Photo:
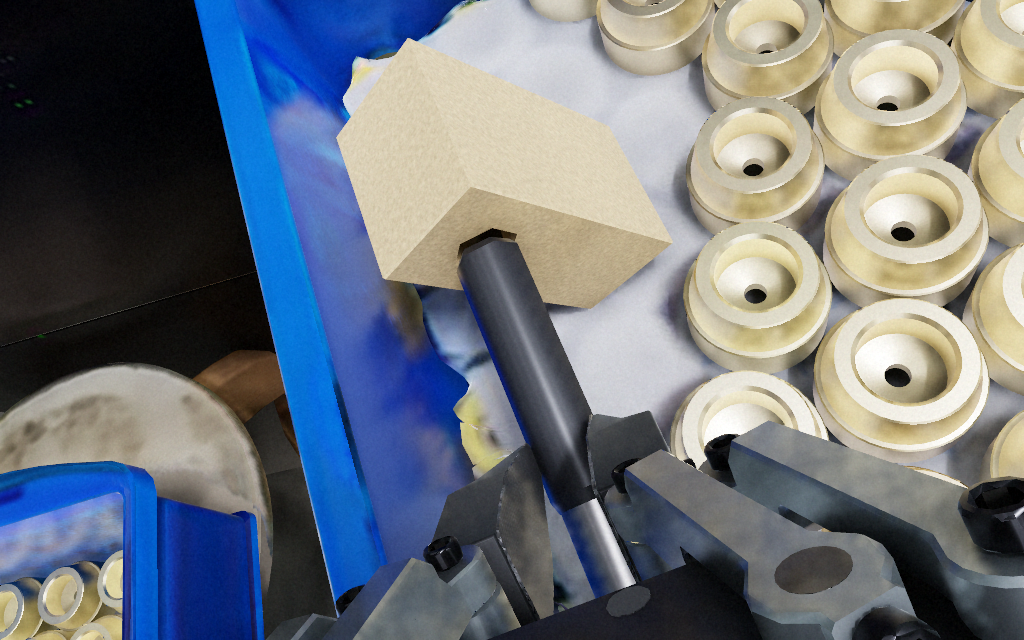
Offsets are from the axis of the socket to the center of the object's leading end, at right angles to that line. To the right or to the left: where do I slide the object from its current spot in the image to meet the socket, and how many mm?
To the right, 0.7 mm
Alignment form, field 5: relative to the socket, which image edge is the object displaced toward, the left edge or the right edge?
Left edge
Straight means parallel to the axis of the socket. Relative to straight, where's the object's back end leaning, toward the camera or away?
It's leaning away from the camera.
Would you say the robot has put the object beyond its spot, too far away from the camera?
No
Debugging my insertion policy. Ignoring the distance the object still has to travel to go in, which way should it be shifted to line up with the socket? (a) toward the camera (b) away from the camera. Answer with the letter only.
b
